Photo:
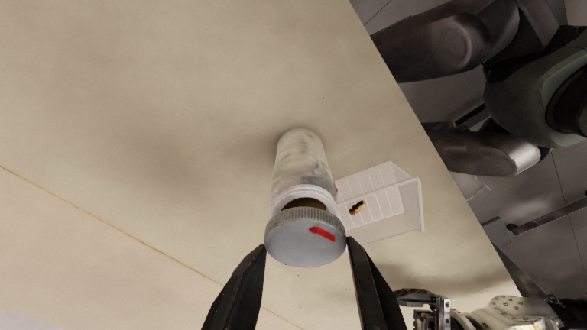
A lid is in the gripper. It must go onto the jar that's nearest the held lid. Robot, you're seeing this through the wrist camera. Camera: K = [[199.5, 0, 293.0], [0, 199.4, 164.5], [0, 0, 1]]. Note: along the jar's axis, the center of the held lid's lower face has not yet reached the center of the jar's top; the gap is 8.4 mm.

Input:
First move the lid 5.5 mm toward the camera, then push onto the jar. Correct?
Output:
Not yet. Tilt the lid's rear end 3° right and 5° toward the camera, pivoting on its leading end. Then make that move, and push it straight on.
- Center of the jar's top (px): (303, 218)
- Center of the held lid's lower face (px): (304, 233)
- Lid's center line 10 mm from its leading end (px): (304, 248)
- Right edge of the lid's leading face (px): (344, 233)
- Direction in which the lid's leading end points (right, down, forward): [0.04, -0.57, 0.82]
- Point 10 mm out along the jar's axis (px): (304, 229)
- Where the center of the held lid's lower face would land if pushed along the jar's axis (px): (304, 224)
